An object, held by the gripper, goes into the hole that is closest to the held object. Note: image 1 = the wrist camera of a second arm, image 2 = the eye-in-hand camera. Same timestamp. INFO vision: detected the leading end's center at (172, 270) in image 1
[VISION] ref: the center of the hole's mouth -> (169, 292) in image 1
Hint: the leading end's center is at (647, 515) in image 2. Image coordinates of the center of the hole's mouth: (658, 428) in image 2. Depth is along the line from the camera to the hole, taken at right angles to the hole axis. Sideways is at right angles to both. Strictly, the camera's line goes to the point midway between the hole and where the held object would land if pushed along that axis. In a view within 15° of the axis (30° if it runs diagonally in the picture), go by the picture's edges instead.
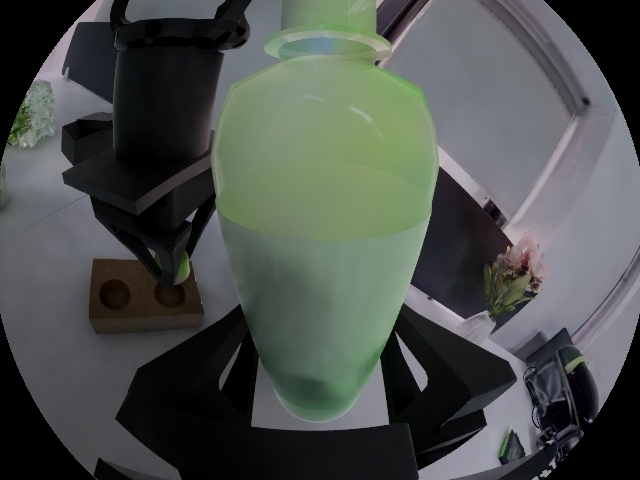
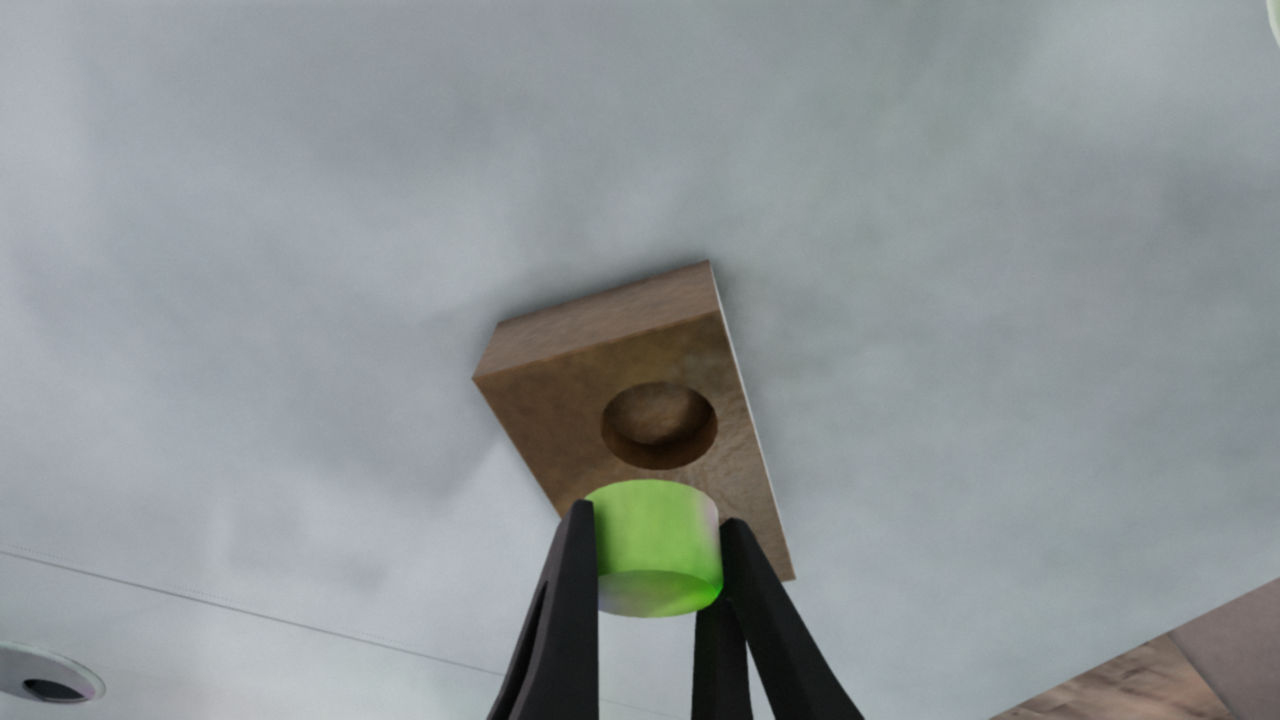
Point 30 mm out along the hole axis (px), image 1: (172, 271)
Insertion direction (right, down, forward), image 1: [-0.52, 0.72, 0.46]
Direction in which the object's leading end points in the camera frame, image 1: [-0.33, 0.75, 0.57]
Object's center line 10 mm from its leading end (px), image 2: (647, 560)
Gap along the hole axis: 28 mm
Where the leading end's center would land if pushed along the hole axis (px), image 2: (648, 428)
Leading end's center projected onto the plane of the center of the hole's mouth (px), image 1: (170, 290)
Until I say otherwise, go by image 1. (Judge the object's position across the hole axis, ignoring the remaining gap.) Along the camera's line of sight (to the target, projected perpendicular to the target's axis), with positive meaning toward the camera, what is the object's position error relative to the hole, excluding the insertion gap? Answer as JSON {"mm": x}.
{"mm": -3}
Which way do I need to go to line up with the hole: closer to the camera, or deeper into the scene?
Closer to the camera.
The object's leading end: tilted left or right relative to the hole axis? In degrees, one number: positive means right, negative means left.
+13
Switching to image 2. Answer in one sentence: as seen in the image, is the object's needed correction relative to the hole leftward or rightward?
Its needed correction is rightward.
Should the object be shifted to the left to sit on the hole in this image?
No
